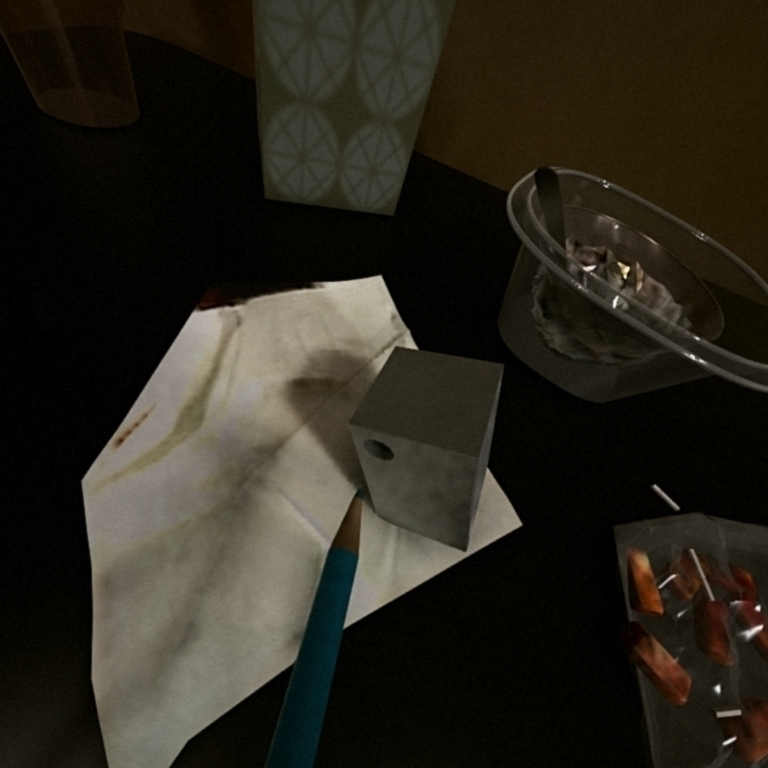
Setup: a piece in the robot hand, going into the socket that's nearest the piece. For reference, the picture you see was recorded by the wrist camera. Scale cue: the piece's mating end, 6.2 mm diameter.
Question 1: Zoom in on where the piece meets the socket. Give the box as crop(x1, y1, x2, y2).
crop(260, 370, 480, 590)
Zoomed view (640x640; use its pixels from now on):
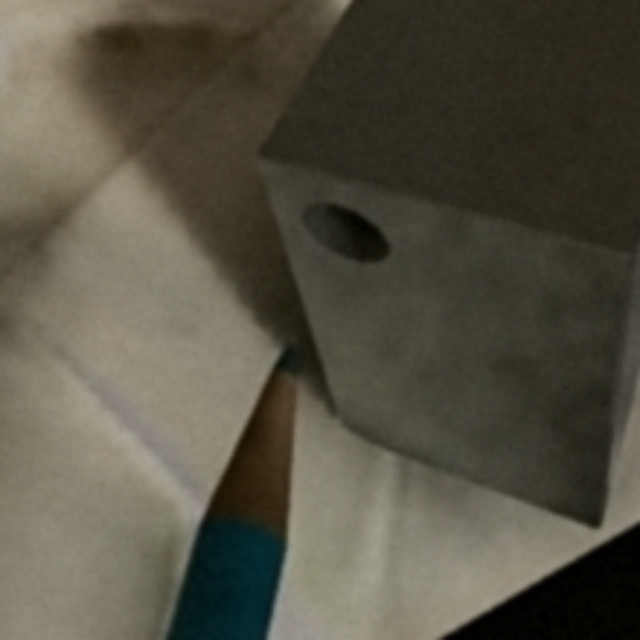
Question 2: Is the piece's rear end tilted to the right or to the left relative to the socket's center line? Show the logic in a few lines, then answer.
Leading end at (297, 321)
20 mm back along its center line: (241, 540)
If it were straight, that would be at (189, 535)
The difference has a component of 48.1 px to the right
At about 12.74 px/mm, that's 48.1 / 12.74 = 3.8 mm
Its rear end leans asin(3.8 / 20) = 11° that way, so its leading end points to the left
Answer: Right
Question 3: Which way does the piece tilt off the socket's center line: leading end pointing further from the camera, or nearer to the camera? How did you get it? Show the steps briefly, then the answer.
If it were straight, the piece would be seen about 67° from end-on
It's seen about 57° from end-on
Its rear end leans 67 - 57 = 10° nearer to the camera, so its leading end points further from the camera
Answer: Further
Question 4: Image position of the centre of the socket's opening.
(345, 233)
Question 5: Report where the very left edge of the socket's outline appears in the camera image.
(302, 210)
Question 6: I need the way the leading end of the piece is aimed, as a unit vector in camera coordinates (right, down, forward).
[0.17, -0.63, 0.76]
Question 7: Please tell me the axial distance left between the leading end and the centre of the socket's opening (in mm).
11.4 mm
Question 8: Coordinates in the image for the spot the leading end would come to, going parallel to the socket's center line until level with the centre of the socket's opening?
(347, 223)
